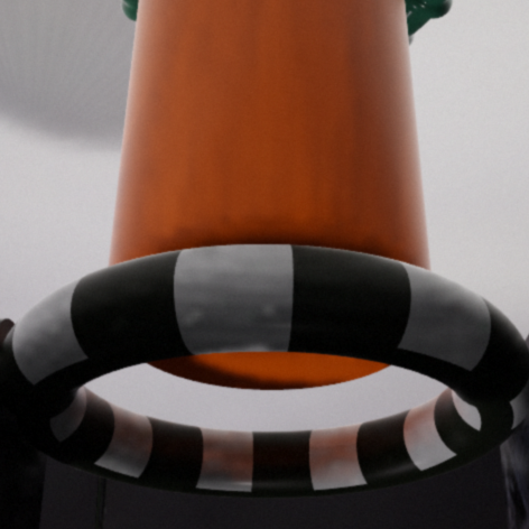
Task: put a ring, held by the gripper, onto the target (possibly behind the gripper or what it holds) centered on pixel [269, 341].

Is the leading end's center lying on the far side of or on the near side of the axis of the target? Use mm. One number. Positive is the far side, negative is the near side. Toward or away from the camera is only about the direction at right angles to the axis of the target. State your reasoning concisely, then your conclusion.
Leading end at [267, 362], target at [269, 341]
Gap along the axis ≈ 3.8 mm
Pushed straight on, it lands at [267, 333]
Its miss has a component of 7.3 px to the near side
Scale that way ≈ 3.46 px/mm
Offset = 7.3 / 3.46 = 2.1 mm
Final answer: -2.1
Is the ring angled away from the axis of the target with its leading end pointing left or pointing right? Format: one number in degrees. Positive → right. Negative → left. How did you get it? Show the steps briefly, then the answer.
Leading end at [267, 362]
10 mm back along its center line: [266, 443]
If it were straight, that would be at [266, 443]
The difference has a component of 0.3 px right
At about 8.82 px/mm, that's 0.3 / 8.82 = 0.0 mm
Its tail end leans asin(0.0 / 10) = 0° that way
Final answer: 0
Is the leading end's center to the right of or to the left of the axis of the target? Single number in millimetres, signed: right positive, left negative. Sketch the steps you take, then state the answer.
Leading end at [267, 362], target at [269, 341]
Gap along the axis ≈ 3.8 mm
Pushed straight on, it lands at [267, 333]
Its miss has a component of 2.0 px left
Scale that way ≈ 8.23 px/mm
Offset = 2.0 / 8.23 = 0.2 mm
Final answer: -0.2
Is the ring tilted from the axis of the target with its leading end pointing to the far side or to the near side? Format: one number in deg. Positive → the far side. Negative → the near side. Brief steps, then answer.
If it were straight, the ring would be seen about 67° from end-on
It's seen about 67° from end-on
Its tail end leans 67 - 67 = 0°
Final answer: 0
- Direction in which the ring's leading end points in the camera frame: [-0.01, -0.91, 0.42]
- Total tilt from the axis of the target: 0°
